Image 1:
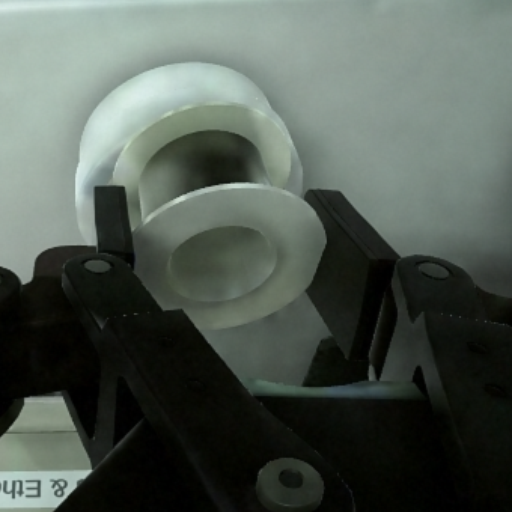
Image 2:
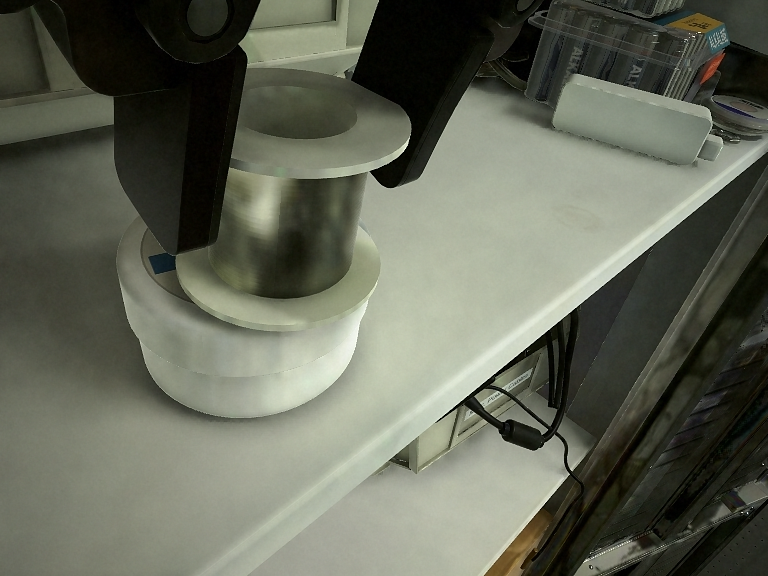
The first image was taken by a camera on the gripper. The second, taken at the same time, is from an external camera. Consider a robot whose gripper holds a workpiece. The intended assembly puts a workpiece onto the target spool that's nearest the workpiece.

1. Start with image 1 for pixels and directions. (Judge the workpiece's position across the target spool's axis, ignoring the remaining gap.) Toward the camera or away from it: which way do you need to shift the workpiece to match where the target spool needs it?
Away
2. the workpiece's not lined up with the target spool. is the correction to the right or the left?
to the left
